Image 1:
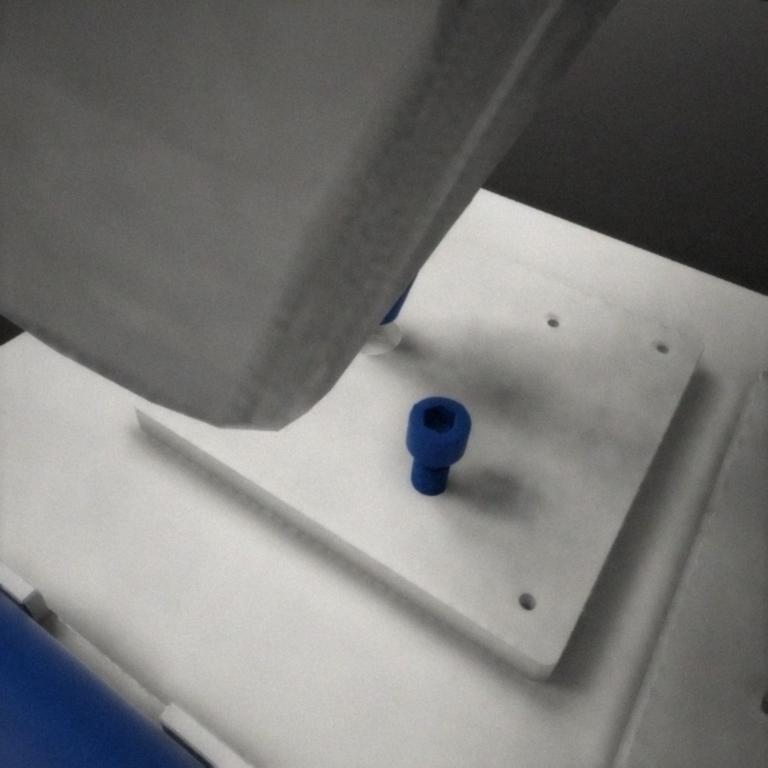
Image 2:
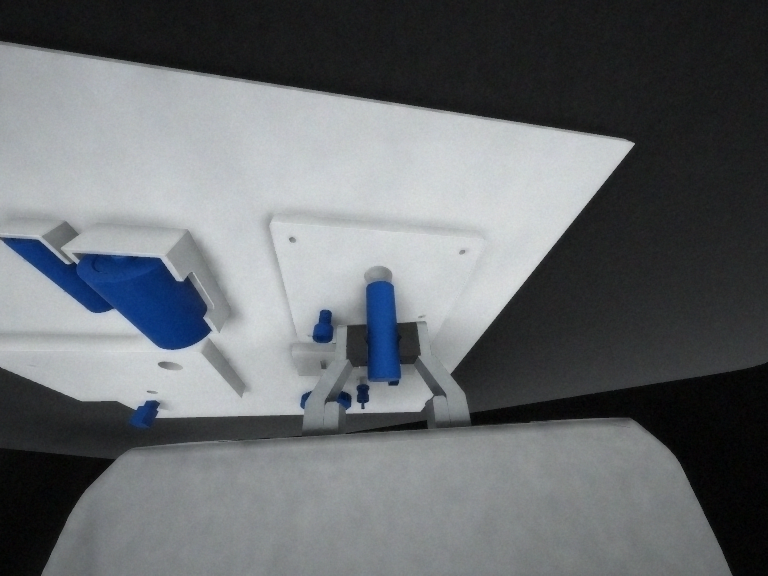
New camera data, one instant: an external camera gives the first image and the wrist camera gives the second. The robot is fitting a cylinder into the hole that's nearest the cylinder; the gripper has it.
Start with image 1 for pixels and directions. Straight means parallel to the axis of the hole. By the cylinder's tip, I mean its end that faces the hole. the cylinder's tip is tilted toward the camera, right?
no

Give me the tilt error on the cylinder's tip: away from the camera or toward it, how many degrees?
Away from the camera, 6.4°

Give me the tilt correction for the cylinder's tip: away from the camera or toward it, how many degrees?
Toward the camera, 6.4°

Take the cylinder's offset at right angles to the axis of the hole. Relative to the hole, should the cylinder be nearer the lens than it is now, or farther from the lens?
Nearer

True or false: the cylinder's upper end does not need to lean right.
true
